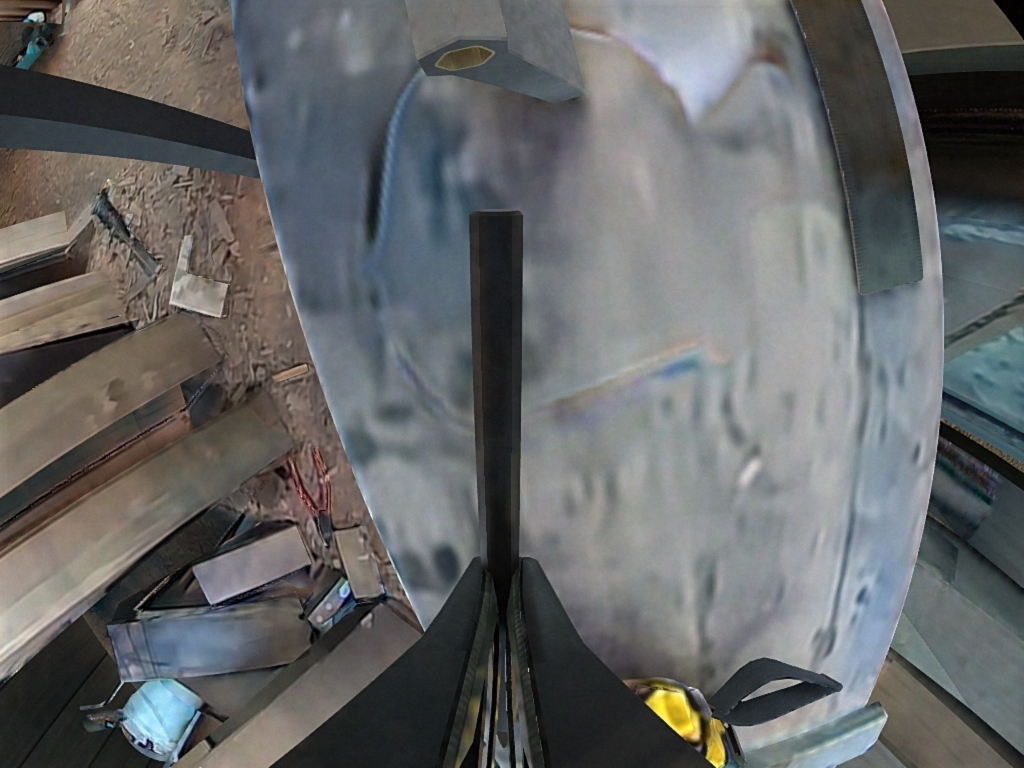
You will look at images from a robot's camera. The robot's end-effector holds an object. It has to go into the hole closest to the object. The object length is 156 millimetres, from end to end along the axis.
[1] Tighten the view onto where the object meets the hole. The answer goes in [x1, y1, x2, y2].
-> [290, 0, 820, 530]
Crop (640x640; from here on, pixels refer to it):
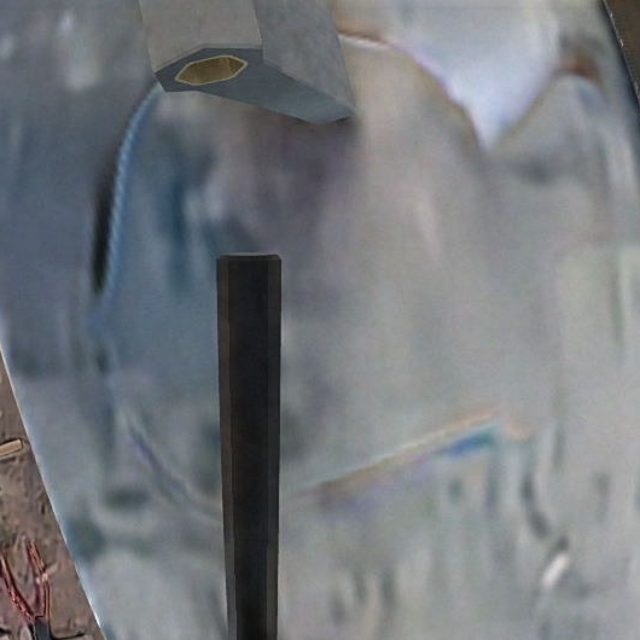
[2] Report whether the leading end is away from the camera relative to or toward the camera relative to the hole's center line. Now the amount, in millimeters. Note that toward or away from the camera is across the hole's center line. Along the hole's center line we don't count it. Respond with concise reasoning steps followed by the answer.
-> Leading end at [248, 253], hole at [211, 70]
Gap along the axis ≈ 25.1 mm
Pushed straight in, it lands at [207, 56]
Its miss has a component of 15.3 px toward the camera
Scale that way ≈ 3.06 px/mm
Offset = 15.3 / 3.06 = 5.0 mm
Answer: Toward, 5.0 mm
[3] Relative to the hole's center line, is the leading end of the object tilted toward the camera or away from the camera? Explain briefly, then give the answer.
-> If it were straight, the object would be seen about 86° from end-on
It's seen about 93° from end-on
Its rear end leans 93 - 86 = 7° away from the camera, so its leading end points toward the camera
Answer: Toward
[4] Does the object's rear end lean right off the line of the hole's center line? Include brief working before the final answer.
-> Leading end at [248, 253]
50 mm back along its center line: [252, 613]
If it were straight, that would be at [324, 634]
The difference has a component of 68.4 px left
At about 7.07 px/mm, that's 68.4 / 7.07 = 9.7 mm
Its rear end leans asin(9.7 / 50) = 11° that way, so its leading end points right
Answer: No
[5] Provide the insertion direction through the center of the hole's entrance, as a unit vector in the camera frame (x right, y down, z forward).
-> [-0.20, -0.94, -0.28]
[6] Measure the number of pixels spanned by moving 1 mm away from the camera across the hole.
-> 2.9
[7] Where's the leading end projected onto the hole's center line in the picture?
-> [250, 256]
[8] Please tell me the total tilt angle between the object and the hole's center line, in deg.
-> 14 deg
